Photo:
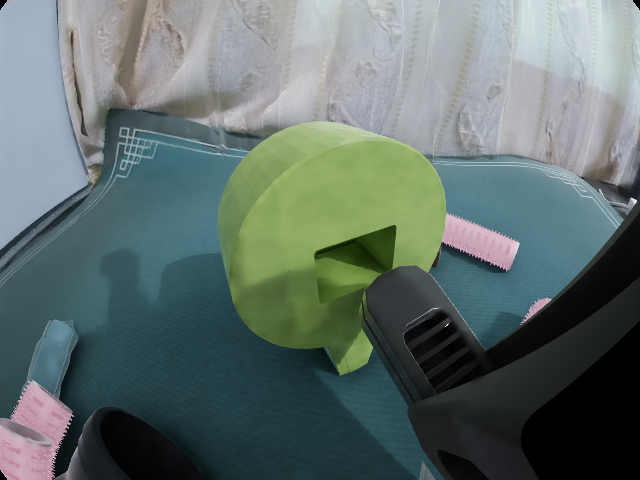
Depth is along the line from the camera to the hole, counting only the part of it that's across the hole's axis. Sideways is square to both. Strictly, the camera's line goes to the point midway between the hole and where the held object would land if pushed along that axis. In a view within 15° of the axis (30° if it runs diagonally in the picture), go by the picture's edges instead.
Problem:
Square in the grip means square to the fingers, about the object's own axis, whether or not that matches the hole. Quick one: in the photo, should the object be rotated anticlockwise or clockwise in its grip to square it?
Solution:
It should be rotated clockwise in its grip.
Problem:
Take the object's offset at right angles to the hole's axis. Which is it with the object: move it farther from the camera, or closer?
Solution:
Move it closer to the camera, 5.2 mm.
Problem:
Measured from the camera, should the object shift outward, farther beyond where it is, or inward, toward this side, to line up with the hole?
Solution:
Inward
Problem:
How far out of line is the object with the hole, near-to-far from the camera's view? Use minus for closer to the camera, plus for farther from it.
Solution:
+5.2 mm
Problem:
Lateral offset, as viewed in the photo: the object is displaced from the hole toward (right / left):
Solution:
Right
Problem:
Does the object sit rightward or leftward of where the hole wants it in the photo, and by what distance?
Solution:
Rightward, 1.8 mm
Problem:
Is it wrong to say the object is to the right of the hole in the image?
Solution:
No
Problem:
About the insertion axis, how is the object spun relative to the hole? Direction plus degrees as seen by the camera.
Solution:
CCW 4°
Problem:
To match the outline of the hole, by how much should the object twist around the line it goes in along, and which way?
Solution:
Clockwise, 4°.
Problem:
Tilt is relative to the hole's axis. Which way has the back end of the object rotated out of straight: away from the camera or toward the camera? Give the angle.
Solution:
Away from the camera, 16°
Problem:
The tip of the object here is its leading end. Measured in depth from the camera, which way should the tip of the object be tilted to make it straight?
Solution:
Away from the camera
